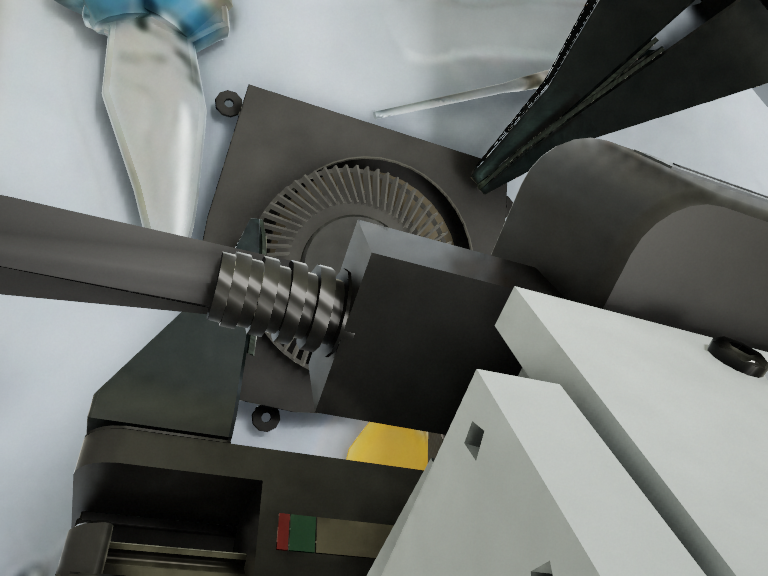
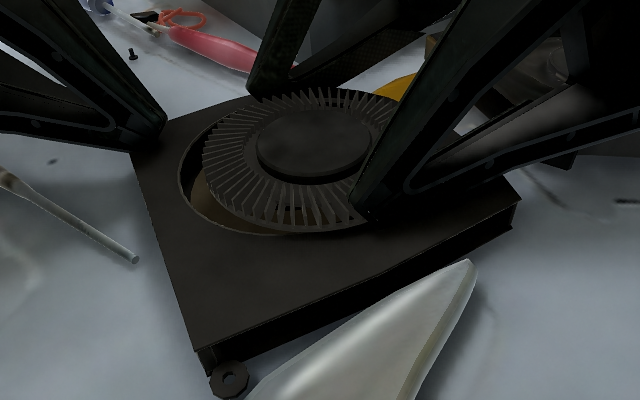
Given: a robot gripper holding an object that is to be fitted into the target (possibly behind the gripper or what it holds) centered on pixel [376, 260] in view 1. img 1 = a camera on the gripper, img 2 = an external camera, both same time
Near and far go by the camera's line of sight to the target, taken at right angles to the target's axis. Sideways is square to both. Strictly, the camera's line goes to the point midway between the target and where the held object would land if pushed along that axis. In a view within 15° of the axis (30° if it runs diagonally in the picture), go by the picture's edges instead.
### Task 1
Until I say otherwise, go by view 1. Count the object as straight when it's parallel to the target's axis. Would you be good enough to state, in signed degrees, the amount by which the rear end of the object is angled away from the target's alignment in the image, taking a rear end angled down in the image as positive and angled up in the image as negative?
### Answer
+2°
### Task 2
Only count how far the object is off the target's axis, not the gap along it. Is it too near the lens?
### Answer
Yes
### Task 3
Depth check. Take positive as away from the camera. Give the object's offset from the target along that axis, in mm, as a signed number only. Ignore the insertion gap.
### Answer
-8.3
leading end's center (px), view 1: [353, 272]
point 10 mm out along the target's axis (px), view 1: [386, 255]
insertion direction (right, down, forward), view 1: [-0.30, 0.12, 0.95]
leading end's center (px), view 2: [314, 154]
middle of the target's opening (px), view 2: [288, 155]
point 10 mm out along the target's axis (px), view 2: [284, 125]
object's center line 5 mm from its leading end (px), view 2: [313, 139]
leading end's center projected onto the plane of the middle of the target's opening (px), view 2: [315, 161]
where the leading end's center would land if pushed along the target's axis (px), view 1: [351, 273]
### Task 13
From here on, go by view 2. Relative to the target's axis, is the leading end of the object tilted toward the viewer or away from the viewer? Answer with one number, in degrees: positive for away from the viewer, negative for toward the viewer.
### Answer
-1
